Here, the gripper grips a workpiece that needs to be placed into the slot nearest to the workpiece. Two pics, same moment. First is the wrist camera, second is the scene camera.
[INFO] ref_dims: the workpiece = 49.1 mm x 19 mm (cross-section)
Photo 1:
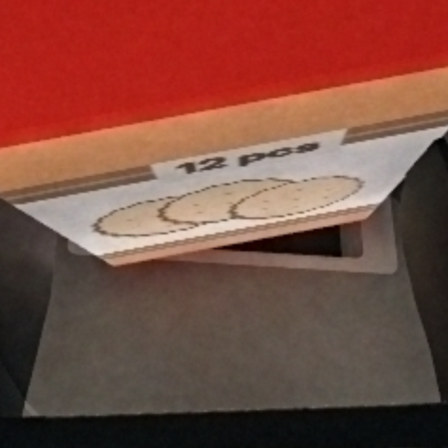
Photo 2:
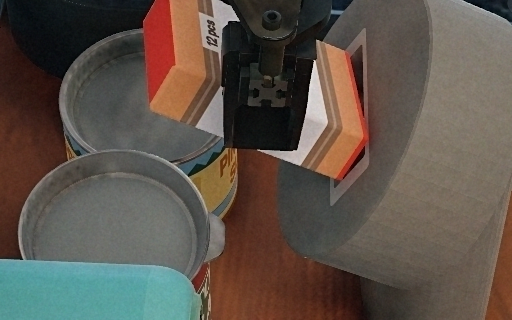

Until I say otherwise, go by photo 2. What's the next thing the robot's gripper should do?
Twist the workpiece 14° clockwise, as seen from its back end. Then slide it straight in.
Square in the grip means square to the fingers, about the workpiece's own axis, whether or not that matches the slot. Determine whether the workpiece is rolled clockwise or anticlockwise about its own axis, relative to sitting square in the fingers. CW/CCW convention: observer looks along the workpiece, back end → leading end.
Anticlockwise
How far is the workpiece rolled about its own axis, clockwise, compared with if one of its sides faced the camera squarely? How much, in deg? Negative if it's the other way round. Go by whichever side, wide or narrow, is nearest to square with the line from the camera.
32
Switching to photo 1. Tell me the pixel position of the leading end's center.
[228, 193]
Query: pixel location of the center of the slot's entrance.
[228, 197]
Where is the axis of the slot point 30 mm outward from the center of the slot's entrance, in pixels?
[222, 150]
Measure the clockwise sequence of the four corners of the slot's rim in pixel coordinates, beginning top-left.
[107, 141], [360, 153], [362, 258], [92, 242]
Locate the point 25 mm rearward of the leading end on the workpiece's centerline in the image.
[223, 157]
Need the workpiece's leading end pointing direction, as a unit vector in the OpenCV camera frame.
[0.05, 0.39, 0.92]
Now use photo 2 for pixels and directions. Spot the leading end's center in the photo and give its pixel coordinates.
[345, 115]
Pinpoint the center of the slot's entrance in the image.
[348, 115]
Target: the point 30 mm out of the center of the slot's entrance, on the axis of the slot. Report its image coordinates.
[270, 86]
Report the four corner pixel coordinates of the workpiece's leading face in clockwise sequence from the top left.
[350, 52], [371, 141], [341, 182], [322, 91]
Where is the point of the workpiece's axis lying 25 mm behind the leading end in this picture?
[281, 90]
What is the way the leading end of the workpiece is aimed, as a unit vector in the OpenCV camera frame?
[0.87, 0.32, 0.38]
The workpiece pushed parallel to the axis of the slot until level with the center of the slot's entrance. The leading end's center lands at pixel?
[347, 116]
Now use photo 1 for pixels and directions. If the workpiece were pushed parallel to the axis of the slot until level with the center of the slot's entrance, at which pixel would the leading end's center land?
[228, 194]
